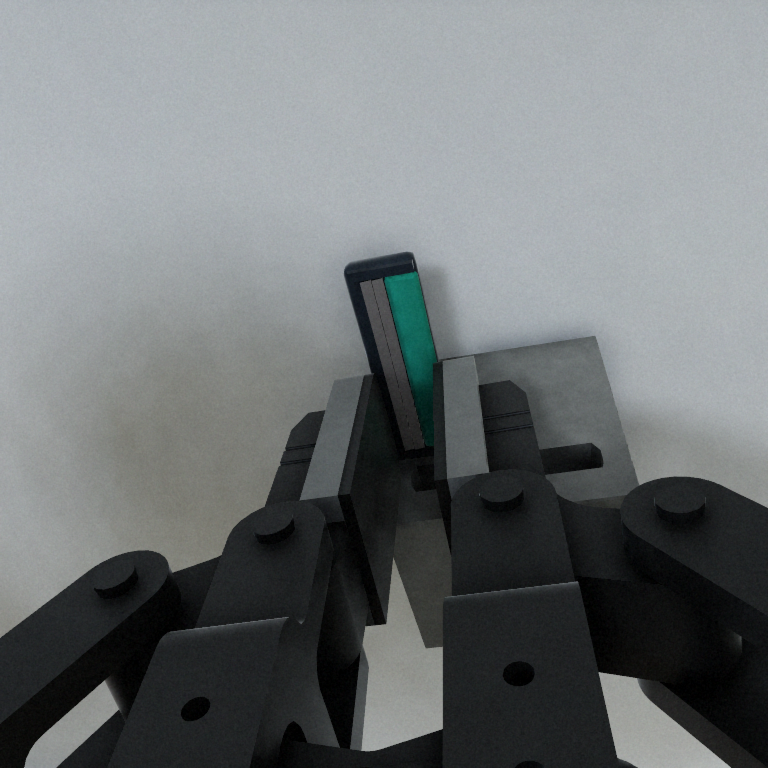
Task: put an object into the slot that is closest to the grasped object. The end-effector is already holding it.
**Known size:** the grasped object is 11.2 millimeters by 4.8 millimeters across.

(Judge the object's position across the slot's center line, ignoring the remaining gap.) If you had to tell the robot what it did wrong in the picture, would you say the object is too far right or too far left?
I'd say it's too far left.

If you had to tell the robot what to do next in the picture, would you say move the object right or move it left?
I'd say move it right.

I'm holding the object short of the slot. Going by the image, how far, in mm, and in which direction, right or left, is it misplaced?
2.0 mm, left

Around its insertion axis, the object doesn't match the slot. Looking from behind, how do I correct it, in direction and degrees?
Counter-clockwise by 2°

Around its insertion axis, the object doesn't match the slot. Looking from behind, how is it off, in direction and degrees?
Clockwise by 2°

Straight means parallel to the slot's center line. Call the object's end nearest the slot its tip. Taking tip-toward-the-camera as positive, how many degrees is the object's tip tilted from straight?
10 degrees

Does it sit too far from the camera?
Yes.
